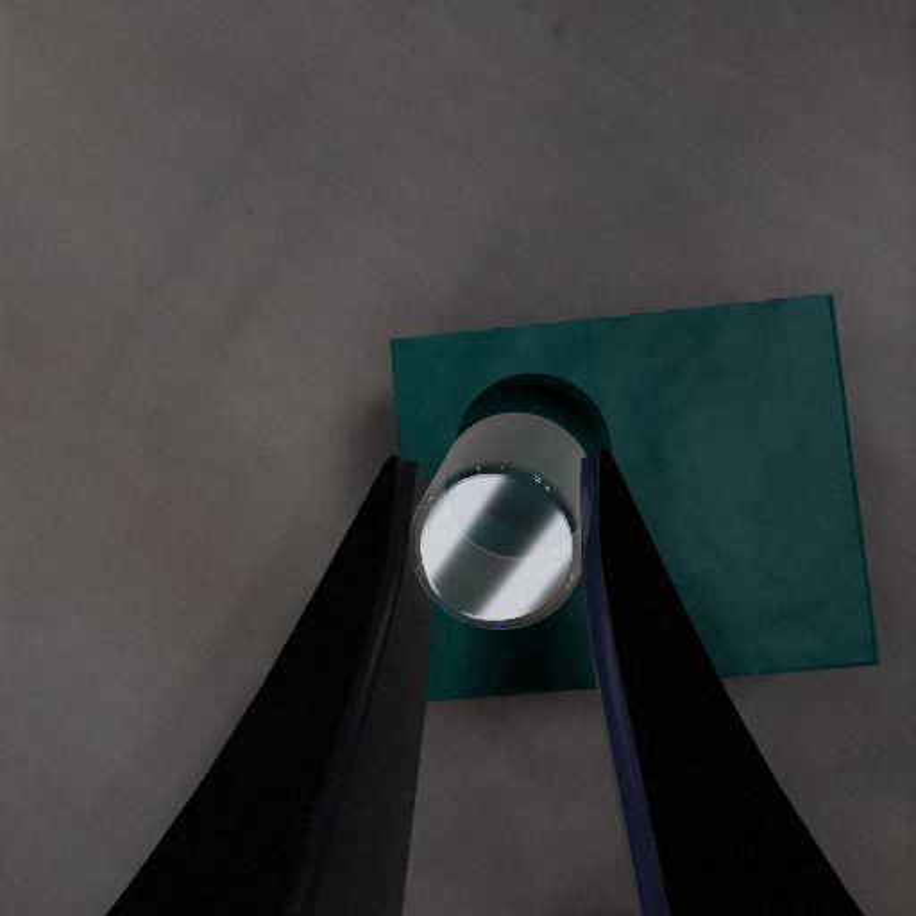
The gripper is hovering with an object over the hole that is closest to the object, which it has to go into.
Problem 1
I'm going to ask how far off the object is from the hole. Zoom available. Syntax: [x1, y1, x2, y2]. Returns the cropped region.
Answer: [380, 280, 760, 660]
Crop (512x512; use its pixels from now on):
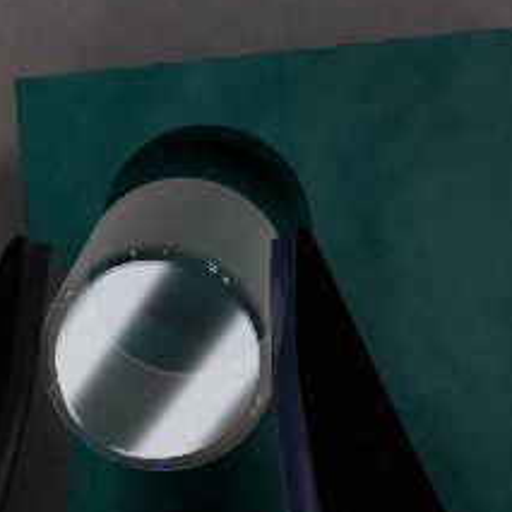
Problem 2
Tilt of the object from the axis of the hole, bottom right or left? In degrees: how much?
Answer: Right, 5°
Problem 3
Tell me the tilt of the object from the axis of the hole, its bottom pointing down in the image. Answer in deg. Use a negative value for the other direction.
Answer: -18
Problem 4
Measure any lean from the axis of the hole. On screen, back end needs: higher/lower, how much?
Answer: Higher, 18°
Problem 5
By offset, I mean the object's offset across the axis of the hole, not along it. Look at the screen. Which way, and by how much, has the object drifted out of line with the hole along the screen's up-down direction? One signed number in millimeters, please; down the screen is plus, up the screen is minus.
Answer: +5.7 mm
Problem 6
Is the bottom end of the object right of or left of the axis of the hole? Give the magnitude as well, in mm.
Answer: Left, 2.2 mm
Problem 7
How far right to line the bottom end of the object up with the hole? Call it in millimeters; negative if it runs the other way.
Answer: 2.2
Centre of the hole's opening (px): (206, 228)
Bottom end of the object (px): (184, 279)
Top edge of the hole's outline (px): (205, 124)
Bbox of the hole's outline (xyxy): [101, 124, 311, 333]
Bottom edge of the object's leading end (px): (188, 378)
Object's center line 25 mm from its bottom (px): (155, 362)
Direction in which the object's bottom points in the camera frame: [0.15, -0.23, 0.96]
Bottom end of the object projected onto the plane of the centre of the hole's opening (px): (184, 283)
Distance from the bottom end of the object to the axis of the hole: 6.1 mm
